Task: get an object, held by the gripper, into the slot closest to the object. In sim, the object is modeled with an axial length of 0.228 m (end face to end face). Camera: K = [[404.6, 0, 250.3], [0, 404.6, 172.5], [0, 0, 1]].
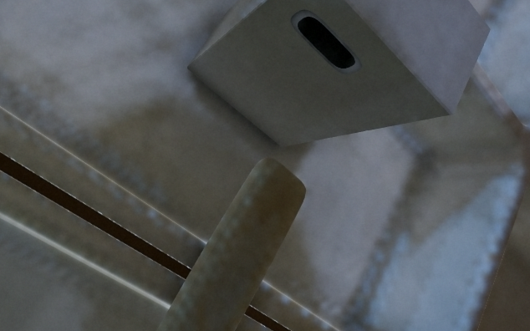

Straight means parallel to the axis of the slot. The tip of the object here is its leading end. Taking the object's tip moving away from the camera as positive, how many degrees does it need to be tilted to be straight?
-5°
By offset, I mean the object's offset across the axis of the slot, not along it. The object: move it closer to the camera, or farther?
Closer
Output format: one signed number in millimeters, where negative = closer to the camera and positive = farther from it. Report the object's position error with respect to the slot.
6
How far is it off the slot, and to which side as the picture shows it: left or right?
7 mm to the right
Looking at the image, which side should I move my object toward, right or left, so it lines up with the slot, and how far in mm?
Left, 7 mm
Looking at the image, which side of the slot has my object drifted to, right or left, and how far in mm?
Right, 7 mm
